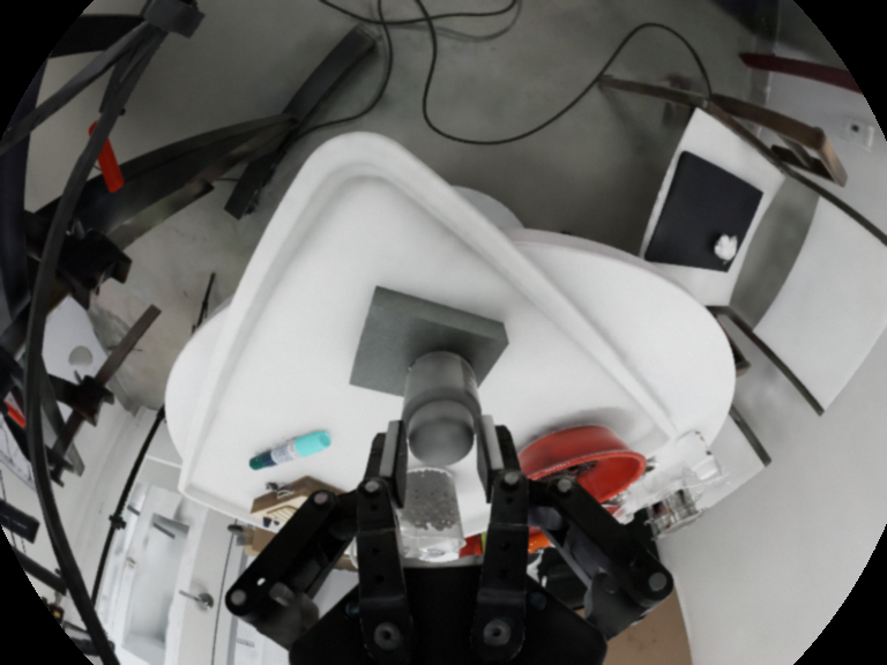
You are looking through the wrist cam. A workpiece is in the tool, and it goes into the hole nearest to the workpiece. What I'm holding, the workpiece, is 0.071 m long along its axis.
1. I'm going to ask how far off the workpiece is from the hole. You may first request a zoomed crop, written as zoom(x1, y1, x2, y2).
zoom(320, 310, 530, 520)
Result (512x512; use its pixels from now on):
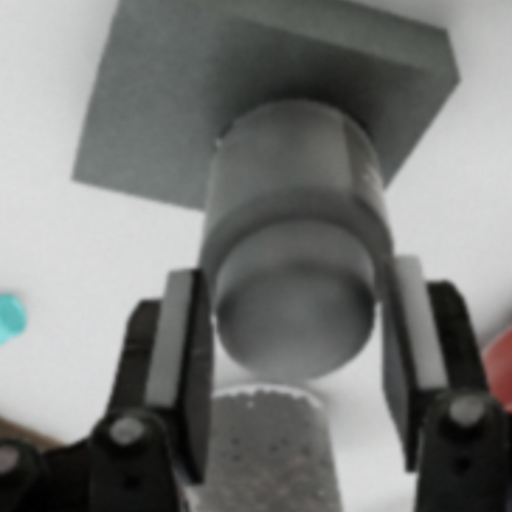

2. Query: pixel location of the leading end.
(294,170)

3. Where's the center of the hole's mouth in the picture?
(294,156)

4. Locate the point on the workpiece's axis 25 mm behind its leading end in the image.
(294,212)

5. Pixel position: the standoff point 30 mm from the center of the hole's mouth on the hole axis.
(299,243)

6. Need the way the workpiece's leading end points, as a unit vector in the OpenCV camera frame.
[-0.01, -0.27, 0.96]

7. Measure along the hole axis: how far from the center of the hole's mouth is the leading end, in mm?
7.9 mm

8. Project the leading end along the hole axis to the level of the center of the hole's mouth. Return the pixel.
(292,148)

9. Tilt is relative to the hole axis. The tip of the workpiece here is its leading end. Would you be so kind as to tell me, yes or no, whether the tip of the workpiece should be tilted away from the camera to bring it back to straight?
No

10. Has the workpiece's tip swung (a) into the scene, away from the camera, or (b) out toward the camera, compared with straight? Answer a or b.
a
